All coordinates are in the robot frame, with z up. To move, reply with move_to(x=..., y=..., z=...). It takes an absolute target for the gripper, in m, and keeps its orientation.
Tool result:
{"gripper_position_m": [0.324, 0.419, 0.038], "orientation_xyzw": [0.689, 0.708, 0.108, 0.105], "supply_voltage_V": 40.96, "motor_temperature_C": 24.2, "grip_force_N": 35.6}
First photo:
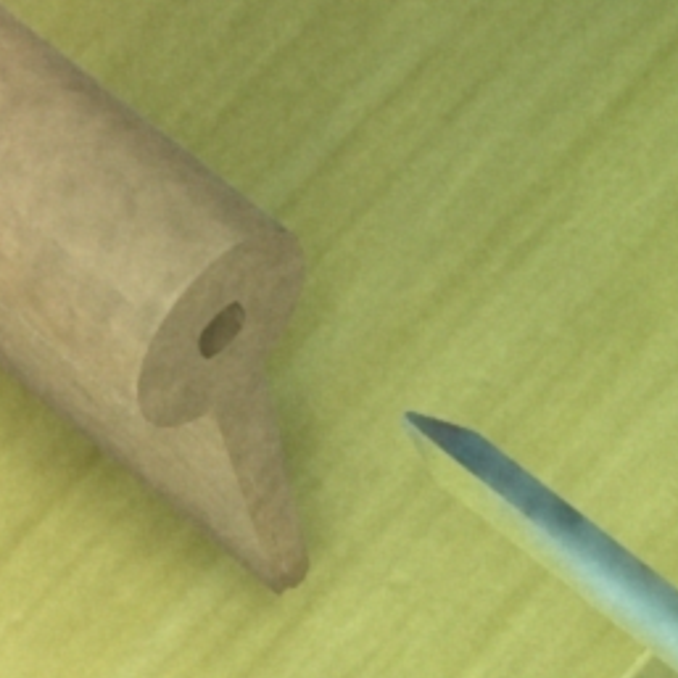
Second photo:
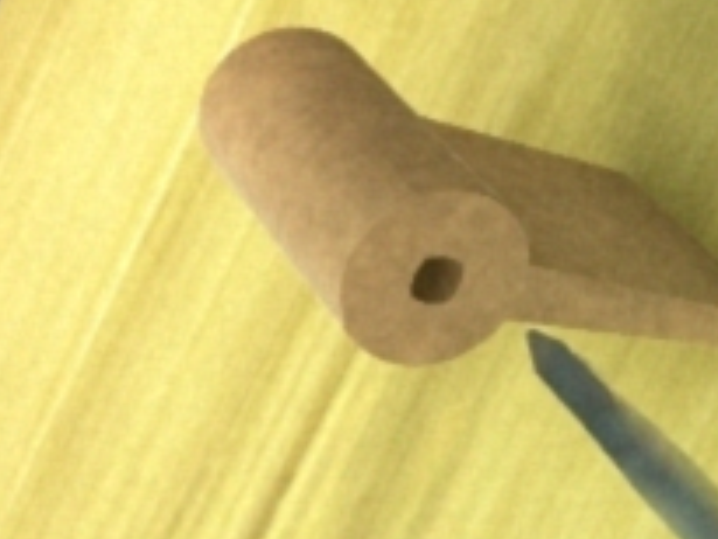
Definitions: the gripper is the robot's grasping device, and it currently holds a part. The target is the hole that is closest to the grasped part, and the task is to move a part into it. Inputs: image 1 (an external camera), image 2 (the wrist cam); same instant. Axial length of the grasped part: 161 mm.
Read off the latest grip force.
35.6 N
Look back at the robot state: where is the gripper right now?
[0.324, 0.419, 0.038]
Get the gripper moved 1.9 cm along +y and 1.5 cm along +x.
move_to(x=0.339, y=0.438, z=0.038)
